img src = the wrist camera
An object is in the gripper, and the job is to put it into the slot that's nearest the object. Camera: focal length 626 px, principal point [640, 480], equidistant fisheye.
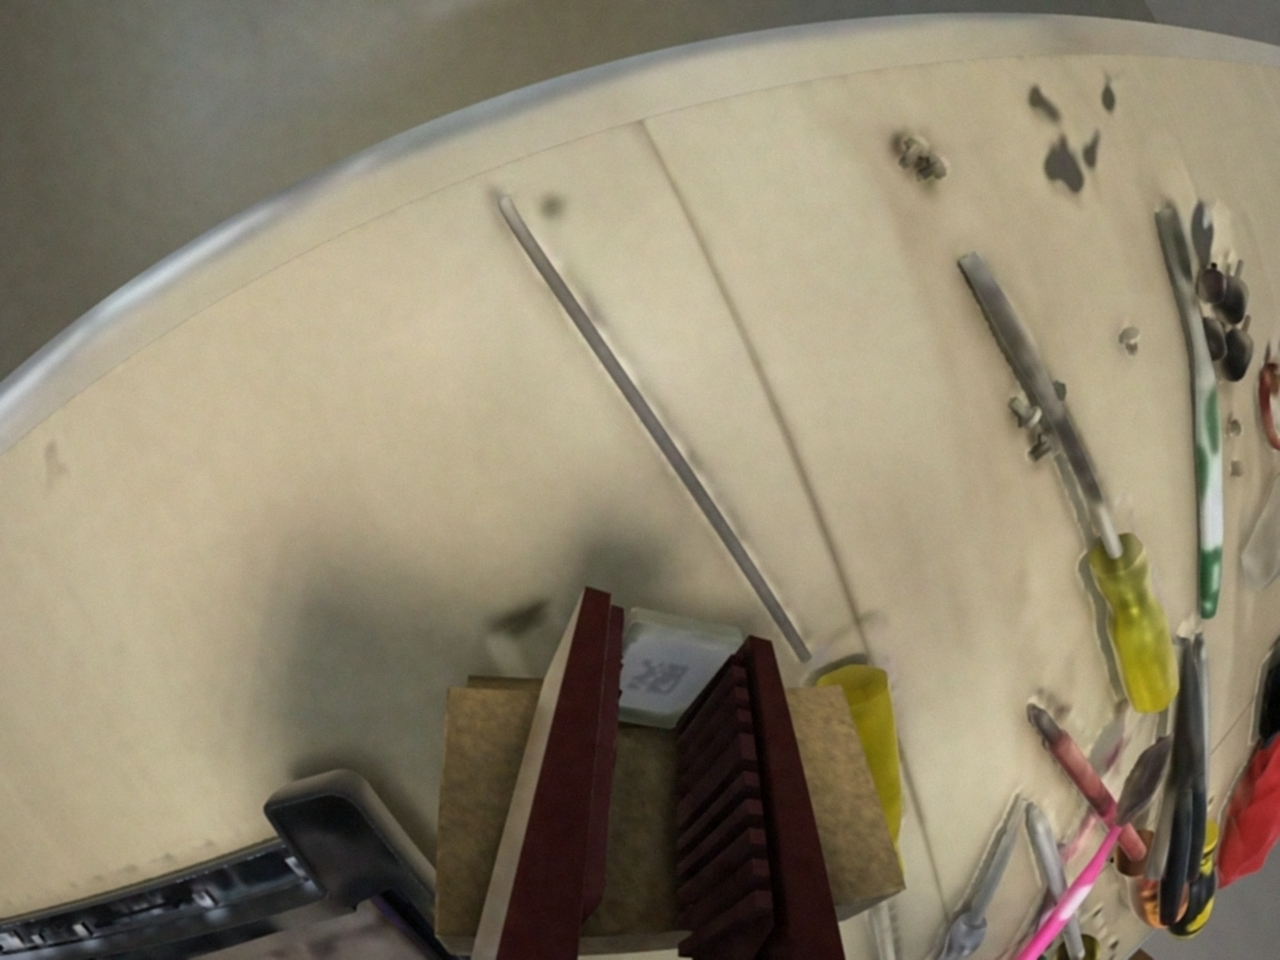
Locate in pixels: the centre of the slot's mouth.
[624, 718]
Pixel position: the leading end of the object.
[626, 716]
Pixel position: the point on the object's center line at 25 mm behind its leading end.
[688, 627]
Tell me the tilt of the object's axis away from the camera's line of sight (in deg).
36 degrees
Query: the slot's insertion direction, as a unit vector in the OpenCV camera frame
[-0.17, 0.76, 0.62]
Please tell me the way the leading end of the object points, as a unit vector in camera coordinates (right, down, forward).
[-0.36, 0.75, 0.56]
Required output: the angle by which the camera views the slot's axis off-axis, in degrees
30 degrees
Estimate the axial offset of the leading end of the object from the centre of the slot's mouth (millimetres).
2.1 mm
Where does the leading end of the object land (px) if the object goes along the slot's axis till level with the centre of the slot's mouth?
[624, 722]
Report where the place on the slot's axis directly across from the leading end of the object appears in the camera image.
[626, 713]
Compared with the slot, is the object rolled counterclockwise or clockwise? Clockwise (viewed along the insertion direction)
Clockwise
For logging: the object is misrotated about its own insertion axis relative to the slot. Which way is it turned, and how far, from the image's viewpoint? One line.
clockwise 4 degrees
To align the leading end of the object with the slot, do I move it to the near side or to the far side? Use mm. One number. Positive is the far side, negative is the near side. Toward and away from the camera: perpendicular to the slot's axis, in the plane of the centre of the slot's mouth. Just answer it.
0.6
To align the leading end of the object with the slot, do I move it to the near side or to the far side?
Far side
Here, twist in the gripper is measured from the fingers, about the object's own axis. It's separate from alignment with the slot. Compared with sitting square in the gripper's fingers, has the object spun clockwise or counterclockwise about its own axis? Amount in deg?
Counterclockwise, 6 degrees
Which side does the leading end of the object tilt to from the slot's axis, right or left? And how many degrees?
Left, 10 degrees
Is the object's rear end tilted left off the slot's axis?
No
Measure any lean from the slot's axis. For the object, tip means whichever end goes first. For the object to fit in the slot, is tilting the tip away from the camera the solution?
Yes
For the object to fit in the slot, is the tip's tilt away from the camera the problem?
No
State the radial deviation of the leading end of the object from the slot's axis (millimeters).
0.6 mm
